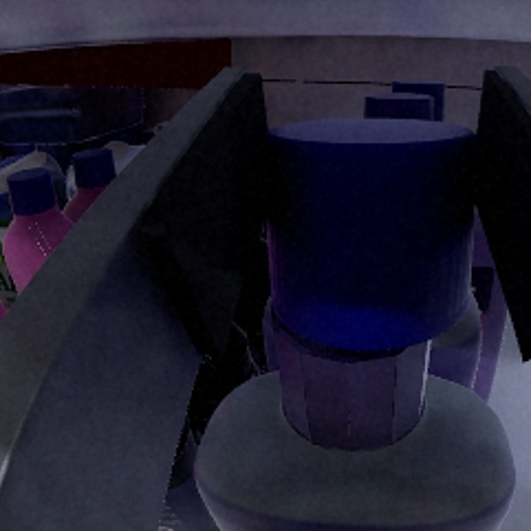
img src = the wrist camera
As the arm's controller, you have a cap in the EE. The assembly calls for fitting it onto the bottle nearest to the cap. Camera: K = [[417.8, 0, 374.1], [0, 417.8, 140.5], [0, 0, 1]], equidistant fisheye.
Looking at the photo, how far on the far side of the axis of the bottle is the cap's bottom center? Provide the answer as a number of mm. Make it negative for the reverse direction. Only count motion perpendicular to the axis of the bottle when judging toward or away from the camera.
0.7
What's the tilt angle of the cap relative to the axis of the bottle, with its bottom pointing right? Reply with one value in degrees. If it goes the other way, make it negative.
1
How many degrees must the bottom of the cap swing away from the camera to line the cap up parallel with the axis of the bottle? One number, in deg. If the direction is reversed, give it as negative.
5
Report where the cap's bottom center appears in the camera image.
(370, 293)
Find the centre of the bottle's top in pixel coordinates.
(351, 307)
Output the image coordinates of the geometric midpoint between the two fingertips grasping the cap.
(370, 128)
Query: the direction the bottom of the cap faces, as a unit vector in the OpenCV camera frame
[0.00, 0.99, 0.15]
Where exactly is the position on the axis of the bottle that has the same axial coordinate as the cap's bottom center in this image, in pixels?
(351, 294)
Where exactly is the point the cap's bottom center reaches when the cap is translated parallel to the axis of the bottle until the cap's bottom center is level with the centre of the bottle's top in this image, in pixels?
(370, 305)
